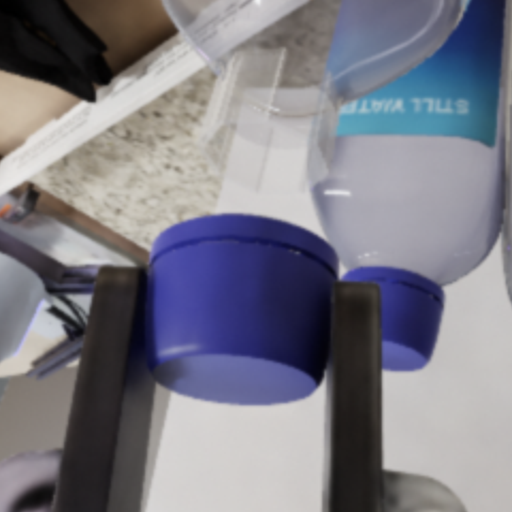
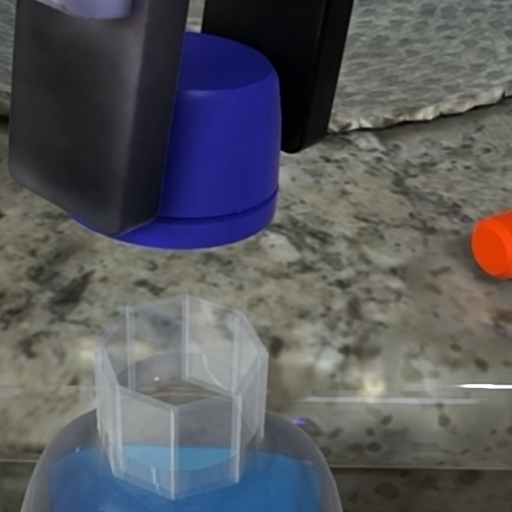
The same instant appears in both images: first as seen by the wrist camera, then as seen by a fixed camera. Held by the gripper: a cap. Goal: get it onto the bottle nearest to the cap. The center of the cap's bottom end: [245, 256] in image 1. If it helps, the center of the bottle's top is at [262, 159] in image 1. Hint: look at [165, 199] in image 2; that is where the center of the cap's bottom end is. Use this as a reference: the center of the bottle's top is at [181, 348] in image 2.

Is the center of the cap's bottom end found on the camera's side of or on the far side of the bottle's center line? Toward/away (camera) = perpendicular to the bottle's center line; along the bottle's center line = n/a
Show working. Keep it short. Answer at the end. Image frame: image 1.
Image 1: leading end at [245, 256], bottle at [262, 159]
Image 2: leading end at [165, 199], bottle at [181, 348]
Let g be the gap along the axis, d the offset away from image 1's camera, and s the offset to the right in image 1
s ≈ 1.1 mm
In image 1 it looks 16.7 mm out along the axis: 0.83 g + 0.56 d = 16.7
In image 2 it looks 20.8 mm out along the axis: 0.75 g - 0.52 d + 0.41 s = 20.8
Solving: g = 23.6 mm, d = -5.1 mm
Answer: camera's side
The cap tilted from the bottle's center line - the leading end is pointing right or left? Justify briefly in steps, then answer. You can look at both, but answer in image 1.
Leading end at [245, 256]
20 mm back along its center line: [235, 373]
If it were straight, that would be at [217, 371]
The difference has a component of 17.4 px right
At about 6.49 px/mm, that's 17.4 / 6.49 = 2.7 mm
Its rear end leans asin(2.7 / 20) = 8° that way, so its leading end points left
Answer: left
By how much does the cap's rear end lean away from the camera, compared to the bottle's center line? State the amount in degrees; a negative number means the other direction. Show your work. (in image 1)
If it were straight, the cap would be seen about 64° from end-on
It's seen about 63° from end-on
Its rear end leans 64 - 63 = 1° towards the camera, so its leading end points away from the camera
Answer: -1
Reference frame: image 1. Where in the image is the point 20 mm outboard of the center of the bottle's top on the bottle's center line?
[240, 250]
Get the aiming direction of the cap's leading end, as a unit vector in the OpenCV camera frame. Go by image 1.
[0.07, -0.84, 0.53]
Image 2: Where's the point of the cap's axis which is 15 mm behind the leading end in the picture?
[175, 102]
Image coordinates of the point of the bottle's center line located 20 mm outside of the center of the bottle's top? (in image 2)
[181, 239]
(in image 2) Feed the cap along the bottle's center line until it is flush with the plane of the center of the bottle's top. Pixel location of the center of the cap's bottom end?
[165, 327]
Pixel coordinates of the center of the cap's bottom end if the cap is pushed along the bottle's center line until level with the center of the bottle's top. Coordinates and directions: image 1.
[272, 145]
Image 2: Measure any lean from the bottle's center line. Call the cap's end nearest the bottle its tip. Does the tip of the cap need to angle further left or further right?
Further right
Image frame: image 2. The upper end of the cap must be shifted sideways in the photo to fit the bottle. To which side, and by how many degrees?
Left, 5°
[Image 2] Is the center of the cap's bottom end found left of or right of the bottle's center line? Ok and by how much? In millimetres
left, 2.3 mm
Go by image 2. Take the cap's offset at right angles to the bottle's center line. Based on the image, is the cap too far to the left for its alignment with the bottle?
Yes
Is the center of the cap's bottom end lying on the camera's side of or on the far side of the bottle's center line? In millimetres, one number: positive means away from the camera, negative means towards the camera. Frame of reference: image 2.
4.8
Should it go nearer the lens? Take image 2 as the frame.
Yes
